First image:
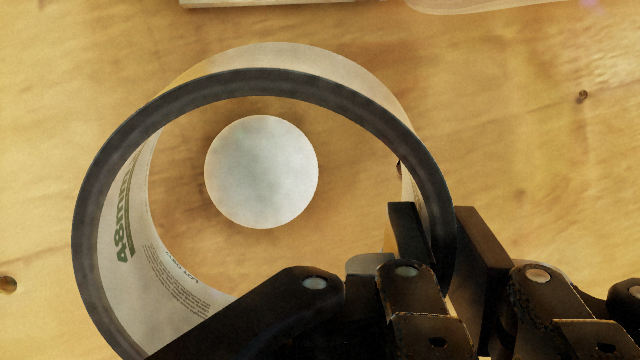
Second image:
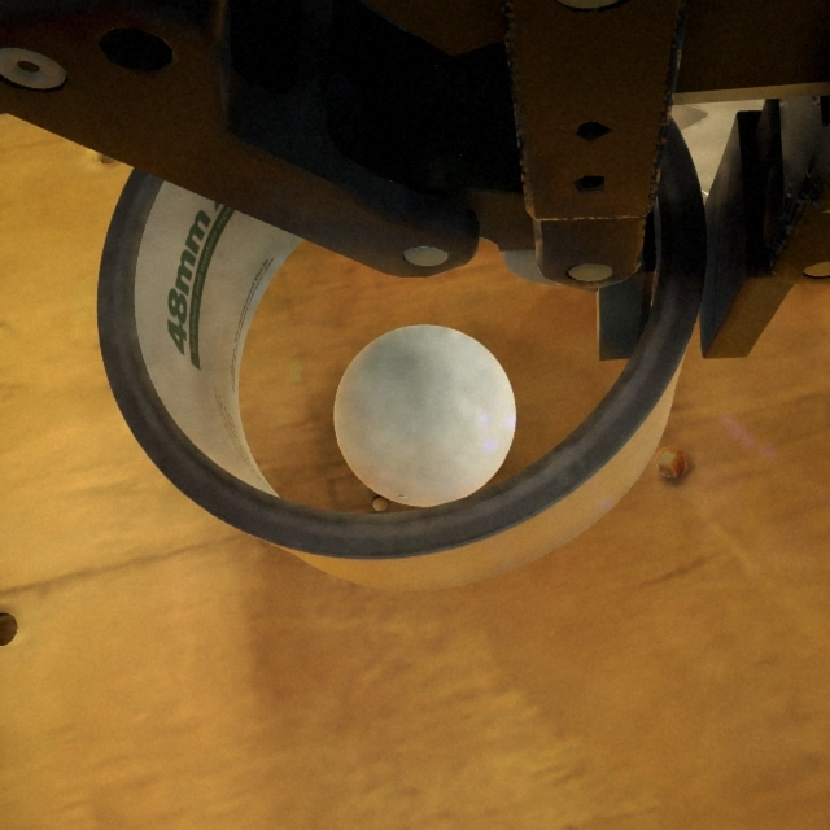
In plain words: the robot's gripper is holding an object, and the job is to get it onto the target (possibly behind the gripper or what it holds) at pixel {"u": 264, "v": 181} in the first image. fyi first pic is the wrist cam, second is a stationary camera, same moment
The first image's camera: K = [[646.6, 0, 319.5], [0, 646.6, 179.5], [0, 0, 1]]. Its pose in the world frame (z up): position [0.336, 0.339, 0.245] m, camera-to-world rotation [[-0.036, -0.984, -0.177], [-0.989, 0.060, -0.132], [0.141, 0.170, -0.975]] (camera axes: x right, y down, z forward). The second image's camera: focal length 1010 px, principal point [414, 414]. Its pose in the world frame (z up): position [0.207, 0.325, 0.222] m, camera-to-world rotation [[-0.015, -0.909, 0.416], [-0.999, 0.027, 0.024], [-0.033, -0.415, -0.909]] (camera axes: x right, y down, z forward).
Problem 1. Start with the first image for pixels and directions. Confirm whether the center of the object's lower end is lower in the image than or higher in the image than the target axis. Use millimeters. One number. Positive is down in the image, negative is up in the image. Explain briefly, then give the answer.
Leading end at [273, 188], target at [264, 181]
Gap along the axis ≈ 9.9 mm
Pushed straight on, it lands at [271, 182]
Its miss has a component of 1.2 px down in the image
Scale that way ≈ 3.05 px/mm
Offset = 1.2 / 3.05 = 0.4 mm
Answer: 0.4

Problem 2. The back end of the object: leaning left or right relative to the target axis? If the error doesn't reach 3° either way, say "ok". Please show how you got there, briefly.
Leading end at [273, 188]
30 mm back along its center line: [265, 225]
If it were straight, that would be at [281, 209]
The difference has a component of 15.8 px left
At about 3.8 px/mm, that's 15.8 / 3.8 = 4.2 mm
Its back end leans asin(4.2 / 30) = 8° that way, so its leading end points right
Answer: left

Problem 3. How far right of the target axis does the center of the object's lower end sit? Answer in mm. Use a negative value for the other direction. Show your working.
Leading end at [273, 188], target at [264, 181]
Gap along the axis ≈ 9.9 mm
Pushed straight on, it lands at [271, 182]
Its miss has a component of 6.2 px right
Scale that way ≈ 3.11 px/mm
Offset = 6.2 / 3.11 = 2.0 mm
Answer: 2.0

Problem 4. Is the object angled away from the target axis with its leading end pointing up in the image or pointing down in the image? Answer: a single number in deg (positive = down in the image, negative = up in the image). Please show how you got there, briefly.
Leading end at [273, 188]
30 mm back along its center line: [265, 225]
If it were straight, that would be at [281, 209]
The difference has a component of 16.3 px down in the image
At about 3.71 px/mm, that's 16.3 / 3.71 = 4.4 mm
Its back end leans asin(4.4 / 30) = 8° that way, so its leading end points up in the image
Answer: -8

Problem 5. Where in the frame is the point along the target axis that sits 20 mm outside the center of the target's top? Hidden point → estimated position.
[268, 193]

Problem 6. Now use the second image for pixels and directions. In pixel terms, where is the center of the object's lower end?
[431, 354]

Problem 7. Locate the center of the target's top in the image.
[422, 376]

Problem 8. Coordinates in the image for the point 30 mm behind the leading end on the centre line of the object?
[402, 294]

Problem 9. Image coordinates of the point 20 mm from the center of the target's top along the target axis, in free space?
[419, 327]

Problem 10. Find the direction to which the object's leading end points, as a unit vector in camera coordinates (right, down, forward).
[0.17, 0.27, 0.95]

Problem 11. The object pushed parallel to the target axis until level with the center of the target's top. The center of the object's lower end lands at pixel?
[432, 377]
